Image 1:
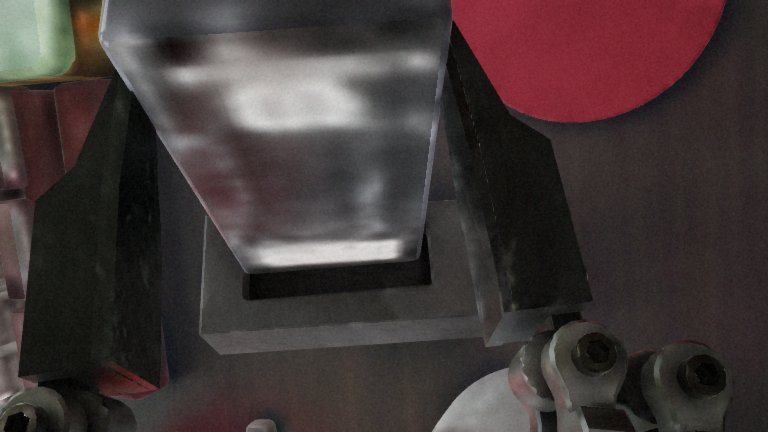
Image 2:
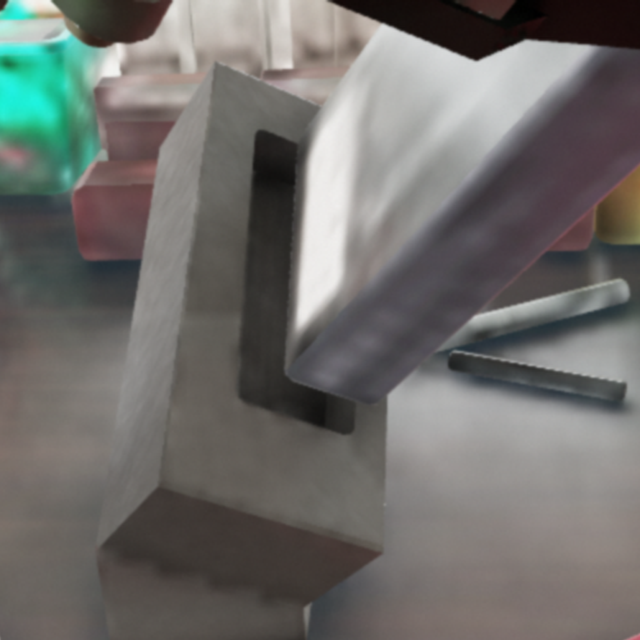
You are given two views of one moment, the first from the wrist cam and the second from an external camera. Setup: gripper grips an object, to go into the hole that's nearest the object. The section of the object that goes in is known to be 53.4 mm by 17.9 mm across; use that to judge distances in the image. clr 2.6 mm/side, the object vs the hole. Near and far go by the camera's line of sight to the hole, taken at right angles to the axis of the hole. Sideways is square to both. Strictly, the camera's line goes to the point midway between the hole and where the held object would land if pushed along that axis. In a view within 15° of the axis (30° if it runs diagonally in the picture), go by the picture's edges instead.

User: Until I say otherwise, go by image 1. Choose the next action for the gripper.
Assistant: Move the object 5 mm nearer to the camera. Then guide it straight in.
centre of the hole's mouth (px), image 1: (337, 258)
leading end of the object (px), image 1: (332, 243)
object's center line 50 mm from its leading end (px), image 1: (316, 168)
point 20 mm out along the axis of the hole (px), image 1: (332, 233)
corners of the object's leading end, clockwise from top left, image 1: (247, 222), (414, 211), (419, 264), (246, 275)
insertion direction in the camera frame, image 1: [0.01, 0.42, 0.91]
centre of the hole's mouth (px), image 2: (302, 273)
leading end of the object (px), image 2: (331, 269)
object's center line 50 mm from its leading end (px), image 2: (495, 82)
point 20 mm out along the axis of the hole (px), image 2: (360, 208)
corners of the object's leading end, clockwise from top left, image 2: (295, 141), (379, 174), (371, 412), (275, 381)
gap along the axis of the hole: 2 mm
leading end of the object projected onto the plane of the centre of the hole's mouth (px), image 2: (325, 276)
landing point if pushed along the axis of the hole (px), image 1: (332, 245)
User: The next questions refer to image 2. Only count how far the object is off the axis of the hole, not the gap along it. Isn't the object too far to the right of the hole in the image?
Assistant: Yes
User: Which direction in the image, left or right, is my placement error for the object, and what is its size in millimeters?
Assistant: Right, 3 mm
